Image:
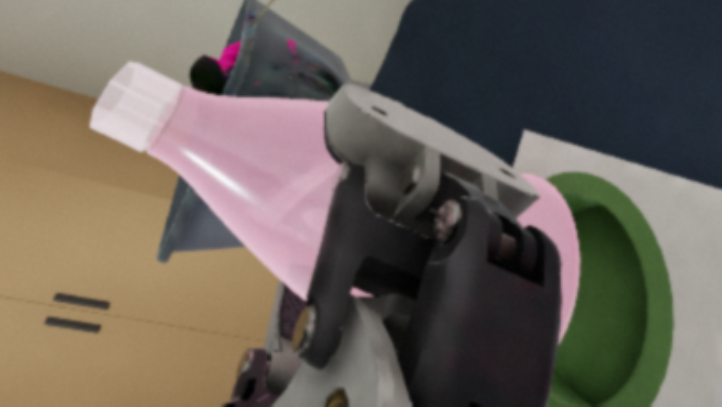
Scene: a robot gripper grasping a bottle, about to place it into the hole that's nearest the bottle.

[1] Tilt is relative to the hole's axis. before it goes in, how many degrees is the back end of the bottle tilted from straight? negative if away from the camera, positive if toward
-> -7.4°
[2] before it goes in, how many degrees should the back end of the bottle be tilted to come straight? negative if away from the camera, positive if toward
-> +7.4°
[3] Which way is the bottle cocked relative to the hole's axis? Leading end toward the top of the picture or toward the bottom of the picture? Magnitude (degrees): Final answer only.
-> Down, 7.1 degrees
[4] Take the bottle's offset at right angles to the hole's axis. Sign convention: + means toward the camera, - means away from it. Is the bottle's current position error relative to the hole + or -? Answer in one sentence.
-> The error is +.
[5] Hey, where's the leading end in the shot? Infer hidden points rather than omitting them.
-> (520, 275)
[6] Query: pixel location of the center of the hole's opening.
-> (564, 289)
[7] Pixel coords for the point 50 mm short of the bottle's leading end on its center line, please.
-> (396, 220)
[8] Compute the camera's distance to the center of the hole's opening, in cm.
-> 22.7 cm
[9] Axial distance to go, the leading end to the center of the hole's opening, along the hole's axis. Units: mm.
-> 25.3 mm
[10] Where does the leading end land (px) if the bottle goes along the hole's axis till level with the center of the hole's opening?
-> (575, 291)
